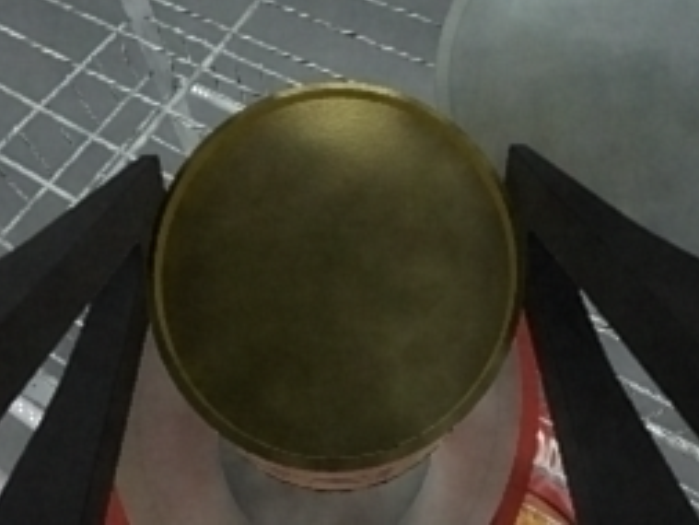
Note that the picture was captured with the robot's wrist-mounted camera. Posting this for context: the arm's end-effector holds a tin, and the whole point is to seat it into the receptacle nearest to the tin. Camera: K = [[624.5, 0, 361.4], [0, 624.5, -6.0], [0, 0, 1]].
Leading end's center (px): (338, 308)
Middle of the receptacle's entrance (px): (317, 354)
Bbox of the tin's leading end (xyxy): [190, 173, 483, 492]
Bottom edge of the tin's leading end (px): (333, 493)
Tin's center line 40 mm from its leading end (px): (337, 238)
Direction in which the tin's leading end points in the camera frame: [-0.02, 0.67, 0.75]
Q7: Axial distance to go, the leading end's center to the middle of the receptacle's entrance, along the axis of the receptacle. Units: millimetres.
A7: Hard to tell when looking along the axis: about 0 to 14 mm. A look from the side would settle it.
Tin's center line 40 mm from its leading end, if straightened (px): (332, 236)
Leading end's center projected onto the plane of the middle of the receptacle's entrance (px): (339, 317)
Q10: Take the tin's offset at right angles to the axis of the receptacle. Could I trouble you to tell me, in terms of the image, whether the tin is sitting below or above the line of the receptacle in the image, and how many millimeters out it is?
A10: Above, 7 mm
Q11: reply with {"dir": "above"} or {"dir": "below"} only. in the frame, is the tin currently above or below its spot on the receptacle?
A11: {"dir": "above"}
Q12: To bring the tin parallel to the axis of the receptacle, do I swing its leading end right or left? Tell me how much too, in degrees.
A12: Right, 1°
